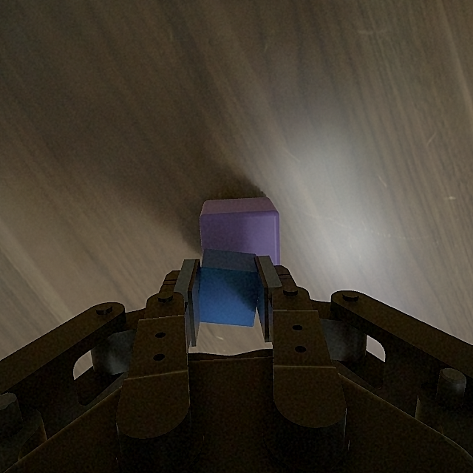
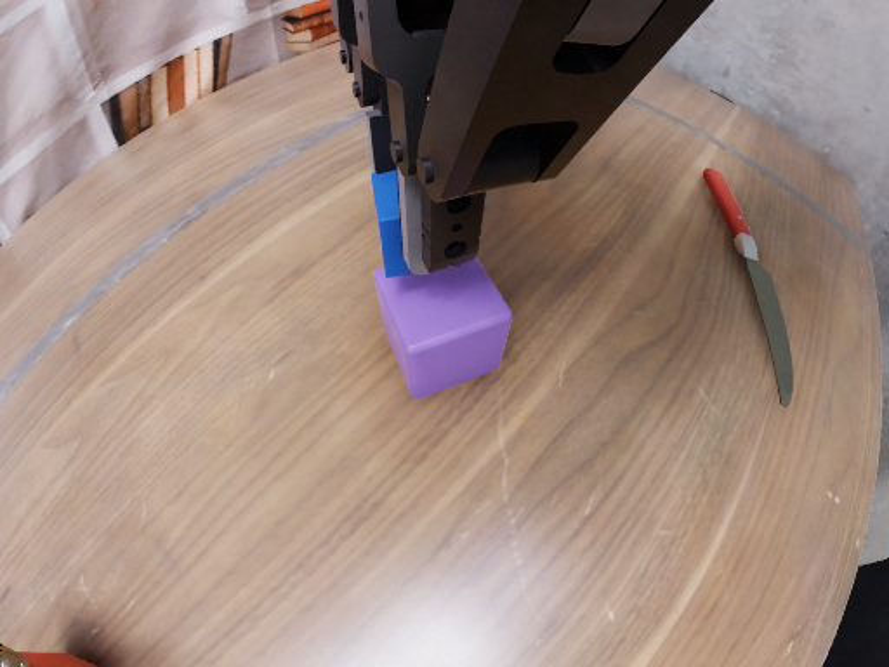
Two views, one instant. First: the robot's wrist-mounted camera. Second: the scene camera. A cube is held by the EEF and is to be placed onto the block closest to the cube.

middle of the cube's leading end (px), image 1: (227, 275)
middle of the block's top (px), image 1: (241, 251)
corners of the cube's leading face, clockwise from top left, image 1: (203, 247), (256, 253), (249, 301), (198, 296)
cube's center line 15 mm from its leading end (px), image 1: (227, 288)
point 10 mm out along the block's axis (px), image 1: (242, 258)
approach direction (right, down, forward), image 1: [-0.03, -0.29, 0.96]
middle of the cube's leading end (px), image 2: (417, 246)
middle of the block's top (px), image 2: (440, 289)
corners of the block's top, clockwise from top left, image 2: (372, 268), (467, 240), (514, 313), (407, 351)
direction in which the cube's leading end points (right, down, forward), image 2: [-0.02, 0.55, 0.84]
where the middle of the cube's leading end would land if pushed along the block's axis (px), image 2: (419, 279)
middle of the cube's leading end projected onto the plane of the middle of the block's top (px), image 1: (226, 262)
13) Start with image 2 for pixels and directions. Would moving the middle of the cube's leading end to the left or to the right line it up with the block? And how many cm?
0.77 cm right
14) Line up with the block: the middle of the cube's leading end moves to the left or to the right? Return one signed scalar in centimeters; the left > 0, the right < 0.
-0.77
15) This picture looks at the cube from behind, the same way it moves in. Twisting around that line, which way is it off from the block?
Clockwise.
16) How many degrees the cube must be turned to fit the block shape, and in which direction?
10.2° counterclockwise
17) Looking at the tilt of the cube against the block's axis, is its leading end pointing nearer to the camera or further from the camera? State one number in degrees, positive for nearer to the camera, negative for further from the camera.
-0.4
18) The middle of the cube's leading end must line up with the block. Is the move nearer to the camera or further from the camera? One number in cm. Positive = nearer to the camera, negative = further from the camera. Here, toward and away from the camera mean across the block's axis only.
0.55
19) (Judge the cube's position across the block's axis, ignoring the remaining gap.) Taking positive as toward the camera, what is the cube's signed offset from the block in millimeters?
-5.5 mm
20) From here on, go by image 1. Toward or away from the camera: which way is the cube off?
Away from the camera
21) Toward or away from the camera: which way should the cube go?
Toward the camera
